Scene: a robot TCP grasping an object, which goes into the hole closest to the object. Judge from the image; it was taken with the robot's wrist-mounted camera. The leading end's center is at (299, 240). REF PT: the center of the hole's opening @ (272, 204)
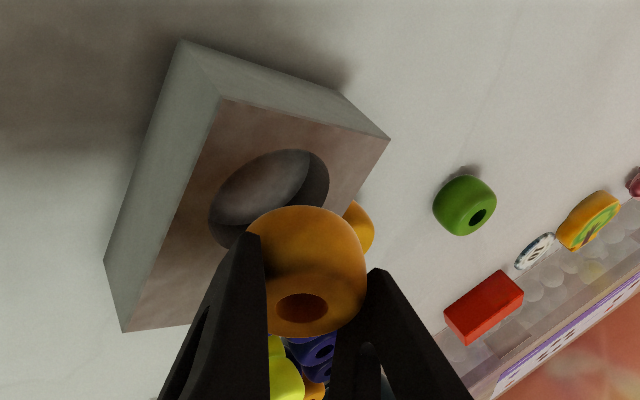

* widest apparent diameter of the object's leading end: 111 px
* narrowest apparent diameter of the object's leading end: 74 px
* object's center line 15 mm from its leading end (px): (300, 294)
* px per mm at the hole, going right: 4.0
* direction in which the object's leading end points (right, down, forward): [-0.06, -0.68, 0.73]
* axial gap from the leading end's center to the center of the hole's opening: 14 mm
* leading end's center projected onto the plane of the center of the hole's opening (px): (273, 203)
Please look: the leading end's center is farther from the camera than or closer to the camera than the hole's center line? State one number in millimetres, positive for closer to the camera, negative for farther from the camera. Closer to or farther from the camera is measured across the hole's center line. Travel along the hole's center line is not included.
0
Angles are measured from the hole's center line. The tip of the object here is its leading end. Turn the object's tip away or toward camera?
toward
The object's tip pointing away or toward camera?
away
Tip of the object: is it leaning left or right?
Right.
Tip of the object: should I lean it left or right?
Left.
